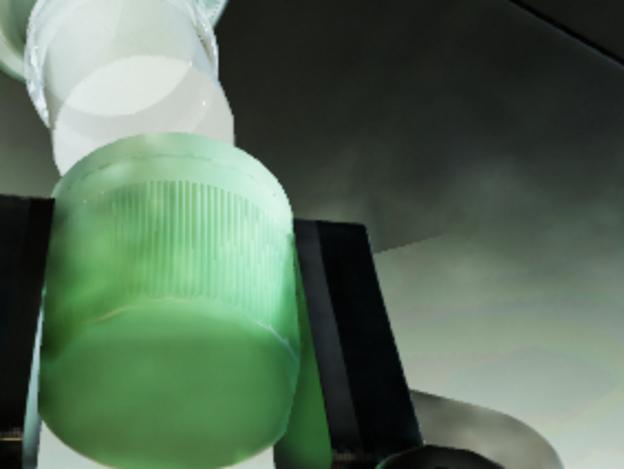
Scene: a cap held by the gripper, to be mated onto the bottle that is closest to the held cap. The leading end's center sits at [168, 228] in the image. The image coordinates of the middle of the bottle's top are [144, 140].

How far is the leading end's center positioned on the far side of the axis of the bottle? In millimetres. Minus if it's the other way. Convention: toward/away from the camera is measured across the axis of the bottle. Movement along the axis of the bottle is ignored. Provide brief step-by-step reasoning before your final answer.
Leading end at [168, 228], bottle at [144, 140]
Gap along the axis ≈ 20.6 mm
Pushed straight on, it lands at [143, 139]
Its miss has a component of 0.9 px closer to the camera
Scale that way ≈ 7.86 px/mm
Offset = 0.9 / 7.86 = 0.1 mm
Answer: -0.1

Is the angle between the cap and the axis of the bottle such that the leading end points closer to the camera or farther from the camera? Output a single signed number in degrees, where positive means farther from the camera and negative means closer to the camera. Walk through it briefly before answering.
If it were straight, the cap would be seen about 31° from end-on
It's seen about 42° from end-on
Its back end leans 42 - 31 = 11° farther from the camera, so its leading end points closer to the camera
Answer: -11

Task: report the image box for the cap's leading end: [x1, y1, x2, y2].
[46, 130, 292, 313]

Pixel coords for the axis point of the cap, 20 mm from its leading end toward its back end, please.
[167, 376]

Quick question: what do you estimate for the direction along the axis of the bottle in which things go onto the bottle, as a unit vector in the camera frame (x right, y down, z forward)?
[-0.15, -0.52, 0.84]

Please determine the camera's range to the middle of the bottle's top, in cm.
15.4 cm

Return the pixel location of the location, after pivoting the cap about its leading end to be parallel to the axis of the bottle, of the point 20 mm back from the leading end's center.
[200, 338]
